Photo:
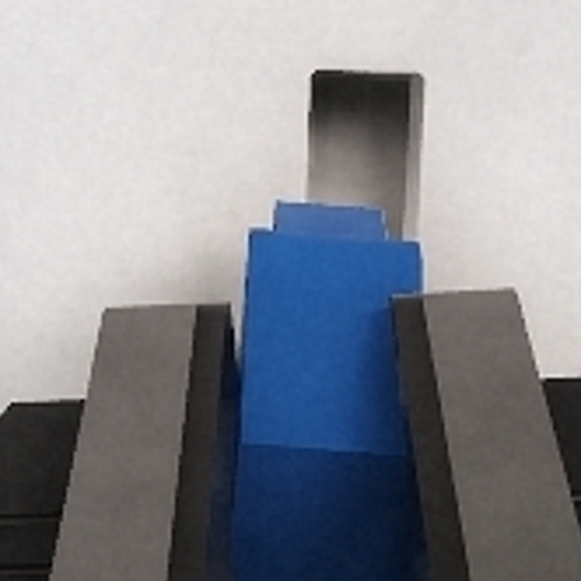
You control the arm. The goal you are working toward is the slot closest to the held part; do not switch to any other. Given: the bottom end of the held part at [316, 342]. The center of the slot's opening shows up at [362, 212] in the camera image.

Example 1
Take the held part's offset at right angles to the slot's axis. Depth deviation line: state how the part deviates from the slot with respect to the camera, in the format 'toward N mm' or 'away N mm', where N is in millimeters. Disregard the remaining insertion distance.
away 4.9 mm
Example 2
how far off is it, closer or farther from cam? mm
farther, 4.9 mm
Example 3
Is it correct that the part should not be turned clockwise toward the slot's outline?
Yes
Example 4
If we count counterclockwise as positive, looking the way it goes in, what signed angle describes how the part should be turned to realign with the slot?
4°
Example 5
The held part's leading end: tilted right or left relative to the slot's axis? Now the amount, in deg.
Right, 1 degree
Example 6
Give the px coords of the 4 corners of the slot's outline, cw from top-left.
[308, 74], [422, 74], [414, 345], [305, 344]
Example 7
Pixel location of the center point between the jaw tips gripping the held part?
[320, 513]
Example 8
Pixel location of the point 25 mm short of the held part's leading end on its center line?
[321, 530]
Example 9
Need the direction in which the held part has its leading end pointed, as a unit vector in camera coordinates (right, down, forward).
[0.02, -0.31, 0.95]
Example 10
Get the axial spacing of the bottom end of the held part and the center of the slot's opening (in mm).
9.9 mm
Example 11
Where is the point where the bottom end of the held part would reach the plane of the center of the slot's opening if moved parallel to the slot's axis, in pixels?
[312, 286]
